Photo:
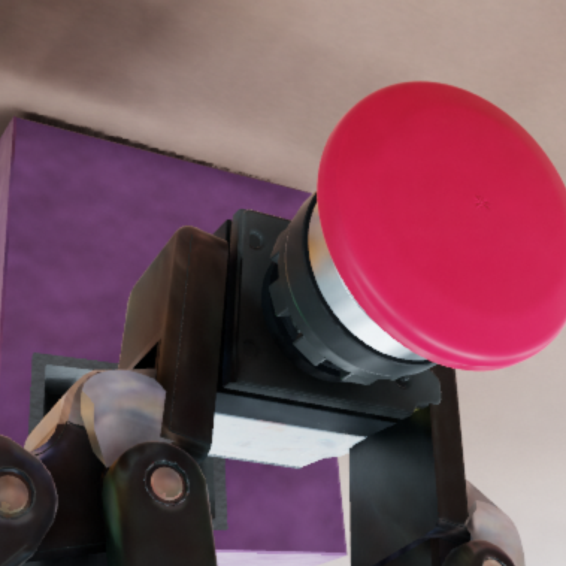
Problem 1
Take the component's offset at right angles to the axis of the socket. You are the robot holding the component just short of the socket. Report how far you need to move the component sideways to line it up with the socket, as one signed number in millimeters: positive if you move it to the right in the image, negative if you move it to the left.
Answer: -5 mm

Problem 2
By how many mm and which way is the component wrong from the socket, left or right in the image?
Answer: 5 mm right

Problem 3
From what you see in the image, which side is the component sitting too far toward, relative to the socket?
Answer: The right

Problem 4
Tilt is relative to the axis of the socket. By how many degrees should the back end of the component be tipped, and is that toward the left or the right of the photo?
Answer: 4.5°, toward the right.

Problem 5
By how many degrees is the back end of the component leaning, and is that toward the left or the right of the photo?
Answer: 4.5°, toward the left.

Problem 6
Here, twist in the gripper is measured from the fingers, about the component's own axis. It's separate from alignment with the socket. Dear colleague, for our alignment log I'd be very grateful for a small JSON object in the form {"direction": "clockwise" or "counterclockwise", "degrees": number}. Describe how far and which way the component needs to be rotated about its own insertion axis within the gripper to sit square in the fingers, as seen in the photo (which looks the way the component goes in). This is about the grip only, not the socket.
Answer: {"direction": "clockwise", "degrees": 7.9}

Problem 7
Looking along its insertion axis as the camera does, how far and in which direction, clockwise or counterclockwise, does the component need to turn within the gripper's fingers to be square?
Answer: It needs to turn 7.9° clockwise in the fingers.

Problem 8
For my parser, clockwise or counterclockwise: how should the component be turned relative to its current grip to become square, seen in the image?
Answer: clockwise

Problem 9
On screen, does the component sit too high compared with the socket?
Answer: Yes

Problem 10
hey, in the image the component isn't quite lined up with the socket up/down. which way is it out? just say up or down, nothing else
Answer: up

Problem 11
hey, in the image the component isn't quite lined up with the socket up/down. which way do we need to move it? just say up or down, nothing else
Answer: down

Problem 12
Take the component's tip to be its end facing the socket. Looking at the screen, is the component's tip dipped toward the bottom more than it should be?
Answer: No

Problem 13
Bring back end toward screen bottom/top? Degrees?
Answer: Toward screen top, 3.6°

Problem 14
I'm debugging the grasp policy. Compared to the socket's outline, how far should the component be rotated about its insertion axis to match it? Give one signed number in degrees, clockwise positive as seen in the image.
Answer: -4.6°
